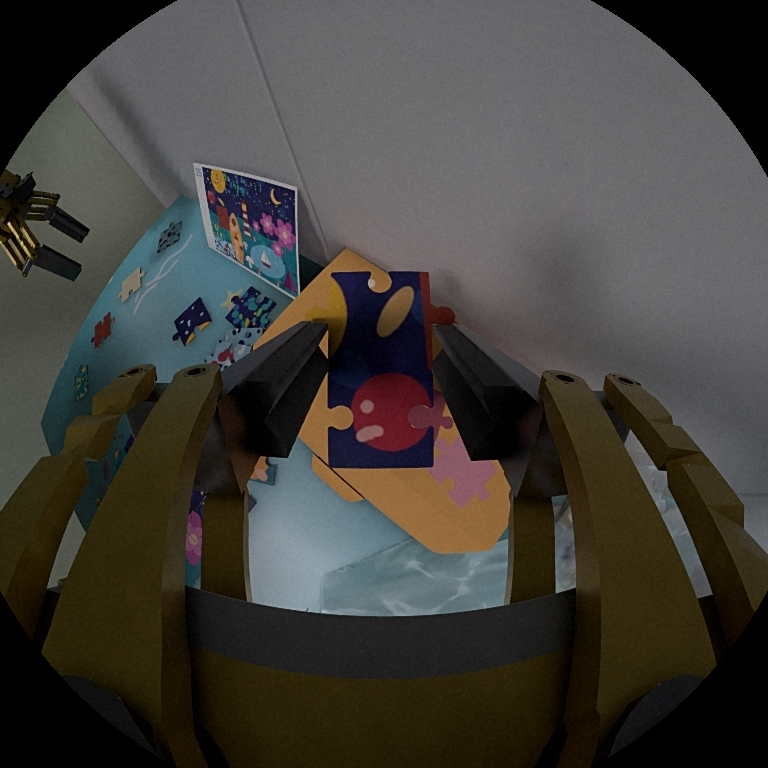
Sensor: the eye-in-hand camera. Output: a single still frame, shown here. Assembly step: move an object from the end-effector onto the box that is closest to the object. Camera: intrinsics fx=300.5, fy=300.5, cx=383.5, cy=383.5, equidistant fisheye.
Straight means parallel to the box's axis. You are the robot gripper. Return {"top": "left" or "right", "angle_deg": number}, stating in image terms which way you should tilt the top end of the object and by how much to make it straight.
{"top": "left", "angle_deg": 4.1}
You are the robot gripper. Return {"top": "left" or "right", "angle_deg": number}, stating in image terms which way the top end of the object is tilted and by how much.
{"top": "right", "angle_deg": 4.1}
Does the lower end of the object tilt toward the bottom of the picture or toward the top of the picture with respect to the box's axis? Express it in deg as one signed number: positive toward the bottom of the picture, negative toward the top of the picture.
-8.3
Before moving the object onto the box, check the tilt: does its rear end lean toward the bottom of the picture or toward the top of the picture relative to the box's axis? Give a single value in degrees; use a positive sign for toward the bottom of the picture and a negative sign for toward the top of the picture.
+8.3
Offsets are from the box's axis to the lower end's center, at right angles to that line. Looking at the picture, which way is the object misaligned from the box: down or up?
Down
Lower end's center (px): (380, 366)
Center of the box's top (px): (414, 384)
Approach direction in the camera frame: [0.06, 0.21, 0.97]
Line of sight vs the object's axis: 7.5°
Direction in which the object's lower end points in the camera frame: [-0.01, 0.07, 1.00]
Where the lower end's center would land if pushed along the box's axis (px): (388, 395)
